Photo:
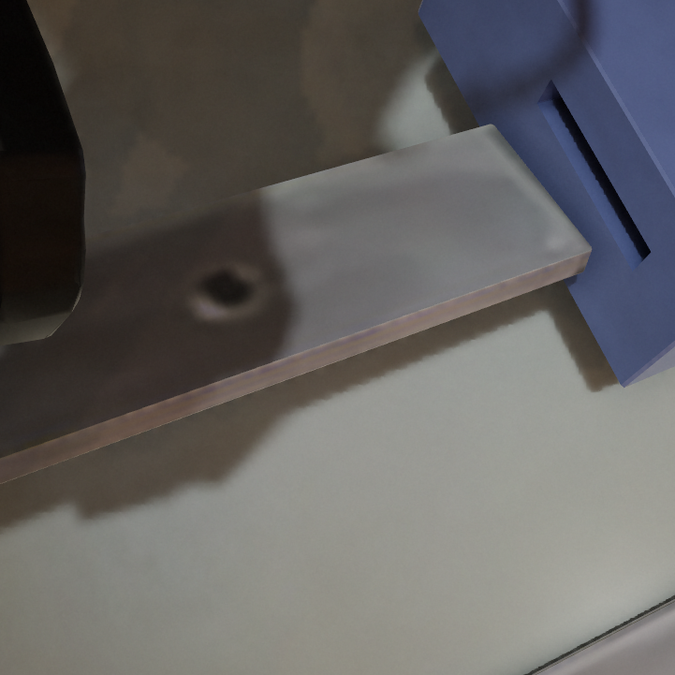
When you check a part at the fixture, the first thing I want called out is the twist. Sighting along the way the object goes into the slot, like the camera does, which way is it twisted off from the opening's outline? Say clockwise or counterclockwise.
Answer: counterclockwise
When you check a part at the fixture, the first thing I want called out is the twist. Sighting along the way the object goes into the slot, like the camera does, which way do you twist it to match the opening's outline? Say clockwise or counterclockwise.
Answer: clockwise
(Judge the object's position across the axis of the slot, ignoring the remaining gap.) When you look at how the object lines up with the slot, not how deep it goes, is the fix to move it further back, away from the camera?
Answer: No
